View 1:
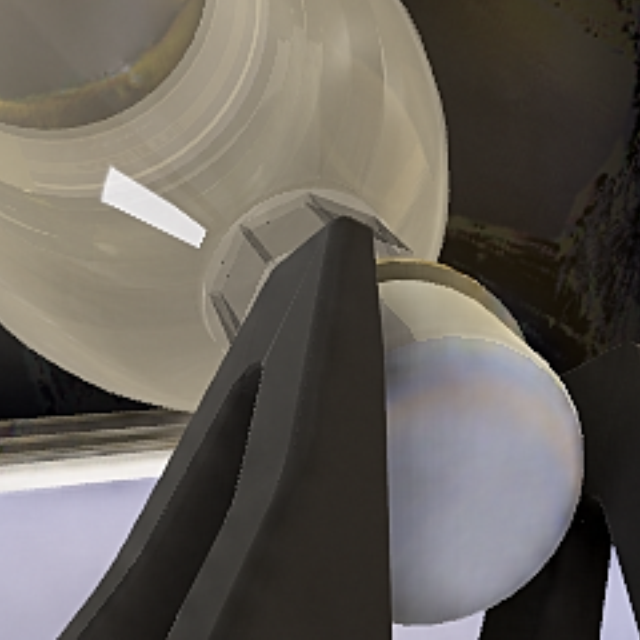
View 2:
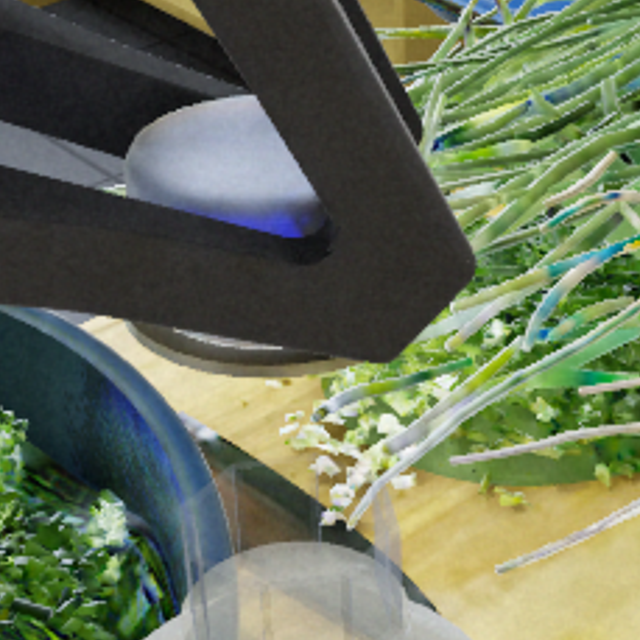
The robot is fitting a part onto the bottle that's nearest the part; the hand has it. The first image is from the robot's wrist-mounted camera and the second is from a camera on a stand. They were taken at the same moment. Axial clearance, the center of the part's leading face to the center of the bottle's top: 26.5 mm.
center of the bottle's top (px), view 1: (338, 328)
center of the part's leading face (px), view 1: (383, 408)
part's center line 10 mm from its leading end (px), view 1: (413, 449)
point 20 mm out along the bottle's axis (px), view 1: (394, 397)
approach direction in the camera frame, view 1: [-0.27, -0.25, 0.93]
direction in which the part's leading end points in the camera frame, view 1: [-0.22, -0.21, 0.95]
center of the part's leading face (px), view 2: (275, 301)
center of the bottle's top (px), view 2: (289, 518)
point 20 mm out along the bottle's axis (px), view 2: (280, 373)
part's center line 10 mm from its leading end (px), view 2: (272, 216)
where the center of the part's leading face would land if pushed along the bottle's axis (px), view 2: (287, 496)
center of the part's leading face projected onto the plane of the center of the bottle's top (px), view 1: (310, 314)
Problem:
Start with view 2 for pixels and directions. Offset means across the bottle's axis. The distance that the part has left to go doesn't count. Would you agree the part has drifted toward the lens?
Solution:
No
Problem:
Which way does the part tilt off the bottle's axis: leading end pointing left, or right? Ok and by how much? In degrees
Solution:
left, 1°
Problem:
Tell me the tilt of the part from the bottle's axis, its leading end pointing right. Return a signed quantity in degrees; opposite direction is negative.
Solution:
-1
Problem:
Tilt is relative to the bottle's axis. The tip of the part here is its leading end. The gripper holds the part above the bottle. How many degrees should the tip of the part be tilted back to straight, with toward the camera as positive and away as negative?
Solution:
-4°
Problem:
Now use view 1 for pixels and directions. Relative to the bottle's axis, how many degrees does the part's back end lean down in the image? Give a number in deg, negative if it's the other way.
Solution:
-3
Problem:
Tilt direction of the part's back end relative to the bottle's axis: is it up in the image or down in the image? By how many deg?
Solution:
up, 3°
